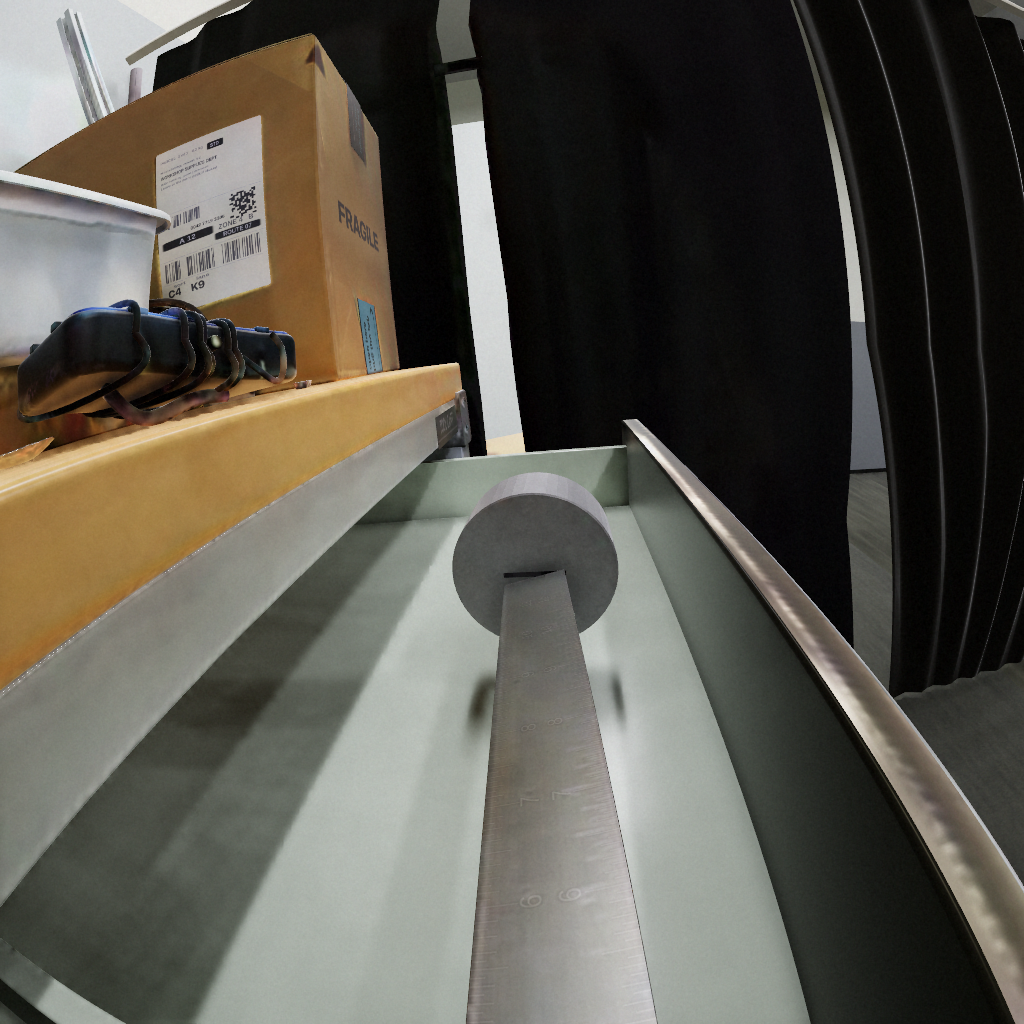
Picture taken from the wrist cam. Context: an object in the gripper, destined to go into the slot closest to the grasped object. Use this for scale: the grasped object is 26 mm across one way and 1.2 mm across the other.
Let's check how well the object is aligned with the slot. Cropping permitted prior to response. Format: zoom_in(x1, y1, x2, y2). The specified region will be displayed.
zoom_in(420, 500, 630, 710)
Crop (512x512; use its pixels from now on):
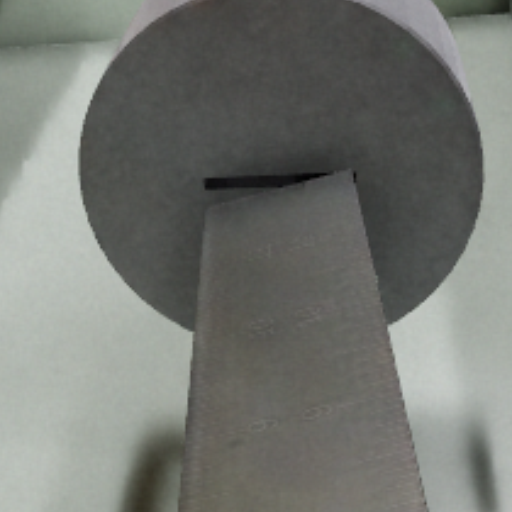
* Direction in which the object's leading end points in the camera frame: [0.02, -0.23, 0.97]

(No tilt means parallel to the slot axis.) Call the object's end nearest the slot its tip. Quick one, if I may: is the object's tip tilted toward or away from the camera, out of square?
Away

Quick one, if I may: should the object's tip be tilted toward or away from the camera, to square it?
Toward
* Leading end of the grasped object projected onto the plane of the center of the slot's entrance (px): (281, 170)
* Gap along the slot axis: 8.7 mm

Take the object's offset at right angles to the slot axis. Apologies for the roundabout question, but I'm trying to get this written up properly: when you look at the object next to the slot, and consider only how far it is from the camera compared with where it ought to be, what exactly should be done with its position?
Move it farther from the camera
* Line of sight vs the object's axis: 21 degrees

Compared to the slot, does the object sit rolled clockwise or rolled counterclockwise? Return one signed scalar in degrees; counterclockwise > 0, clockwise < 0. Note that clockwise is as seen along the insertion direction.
11

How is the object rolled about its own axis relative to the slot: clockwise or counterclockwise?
Counterclockwise

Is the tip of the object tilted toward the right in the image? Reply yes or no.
no
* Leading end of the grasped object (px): (278, 191)
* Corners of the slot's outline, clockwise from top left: (203, 178), (355, 171), (356, 183), (204, 189)
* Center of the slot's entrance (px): (279, 180)
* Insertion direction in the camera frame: [0.09, -0.31, 0.95]
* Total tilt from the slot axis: 6 degrees
